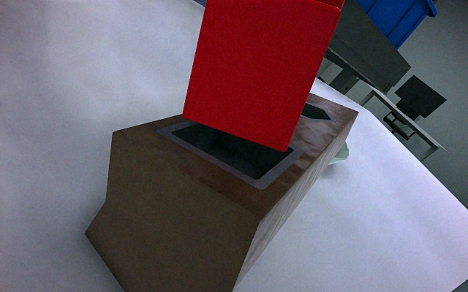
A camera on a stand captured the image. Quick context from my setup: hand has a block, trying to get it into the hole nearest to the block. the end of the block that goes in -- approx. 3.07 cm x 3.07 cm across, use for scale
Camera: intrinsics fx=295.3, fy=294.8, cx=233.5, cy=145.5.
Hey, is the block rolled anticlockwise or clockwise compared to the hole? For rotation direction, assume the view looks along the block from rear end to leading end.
Anticlockwise

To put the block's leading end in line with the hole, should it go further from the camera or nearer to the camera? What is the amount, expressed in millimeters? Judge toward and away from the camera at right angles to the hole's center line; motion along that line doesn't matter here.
0.2 mm nearer

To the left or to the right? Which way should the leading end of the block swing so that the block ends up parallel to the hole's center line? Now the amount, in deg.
0.3° right

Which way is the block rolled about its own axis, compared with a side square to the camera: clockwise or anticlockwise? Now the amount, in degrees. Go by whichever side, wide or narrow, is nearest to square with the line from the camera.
4.9° clockwise

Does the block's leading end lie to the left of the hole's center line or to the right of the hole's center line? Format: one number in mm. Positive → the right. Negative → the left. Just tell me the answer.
-0.6

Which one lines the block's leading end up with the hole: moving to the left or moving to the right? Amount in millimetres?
0.6 mm right

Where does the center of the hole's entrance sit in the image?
(236, 141)

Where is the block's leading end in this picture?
(242, 118)

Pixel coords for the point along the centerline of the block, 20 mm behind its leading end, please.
(261, 57)

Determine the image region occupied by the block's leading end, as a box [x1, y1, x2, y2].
[180, 93, 289, 153]

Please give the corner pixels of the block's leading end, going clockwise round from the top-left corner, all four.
(180, 117), (210, 93), (289, 120), (285, 153)

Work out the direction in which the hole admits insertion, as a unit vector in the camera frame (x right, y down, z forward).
[-0.26, 0.87, 0.42]

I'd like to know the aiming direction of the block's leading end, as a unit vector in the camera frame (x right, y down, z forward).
[-0.27, 0.87, 0.42]

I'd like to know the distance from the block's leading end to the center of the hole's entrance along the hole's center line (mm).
8.2

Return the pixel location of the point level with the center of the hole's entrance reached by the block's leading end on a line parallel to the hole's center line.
(235, 141)

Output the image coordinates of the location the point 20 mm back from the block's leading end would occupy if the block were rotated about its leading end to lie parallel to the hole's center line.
(261, 56)
